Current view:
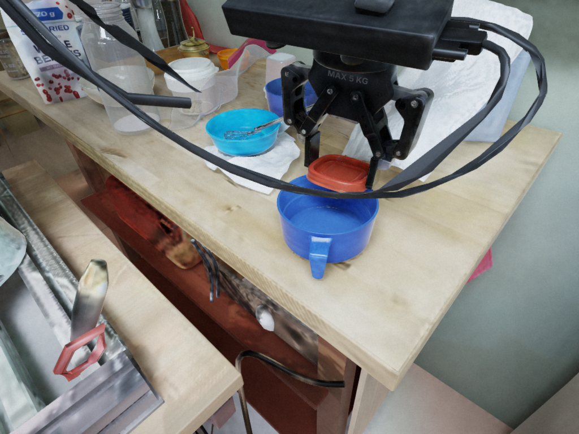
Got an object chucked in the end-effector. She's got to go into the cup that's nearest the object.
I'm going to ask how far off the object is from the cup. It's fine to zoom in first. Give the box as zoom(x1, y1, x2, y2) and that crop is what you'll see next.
zoom(220, 130, 410, 320)
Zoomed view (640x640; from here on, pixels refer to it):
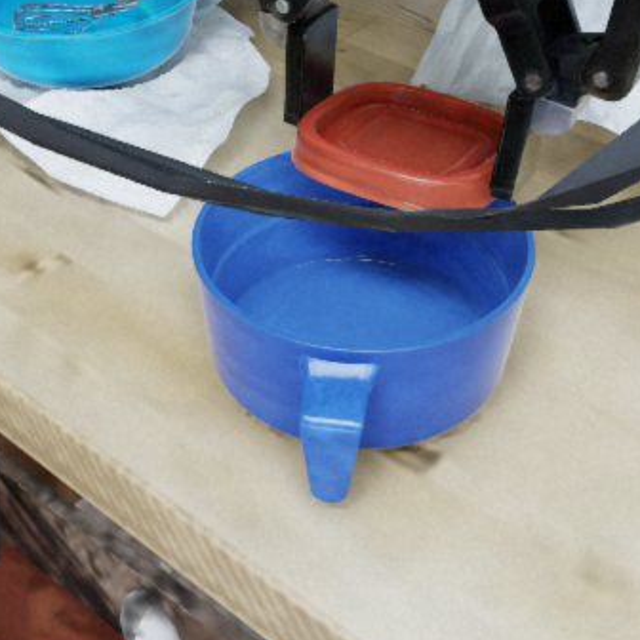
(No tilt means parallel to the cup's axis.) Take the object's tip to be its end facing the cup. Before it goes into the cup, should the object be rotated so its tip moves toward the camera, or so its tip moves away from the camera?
It should be rotated so its tip moves away from the camera.
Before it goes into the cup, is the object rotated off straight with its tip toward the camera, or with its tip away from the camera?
It's rotated with its tip toward the camera.
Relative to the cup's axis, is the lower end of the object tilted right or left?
Left
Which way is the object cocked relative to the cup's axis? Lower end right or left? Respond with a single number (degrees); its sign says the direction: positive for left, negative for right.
5
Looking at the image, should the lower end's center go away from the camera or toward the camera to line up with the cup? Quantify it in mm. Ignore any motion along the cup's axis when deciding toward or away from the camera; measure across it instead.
Toward, 29.5 mm
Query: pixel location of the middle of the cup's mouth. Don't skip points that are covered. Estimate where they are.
x=361, y=234
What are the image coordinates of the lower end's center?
x=409, y=160
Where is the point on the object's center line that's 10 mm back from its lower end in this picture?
x=413, y=133
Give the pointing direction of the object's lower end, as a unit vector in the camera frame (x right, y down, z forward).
[-0.07, 0.83, 0.56]
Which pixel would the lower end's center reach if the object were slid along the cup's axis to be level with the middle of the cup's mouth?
x=407, y=183
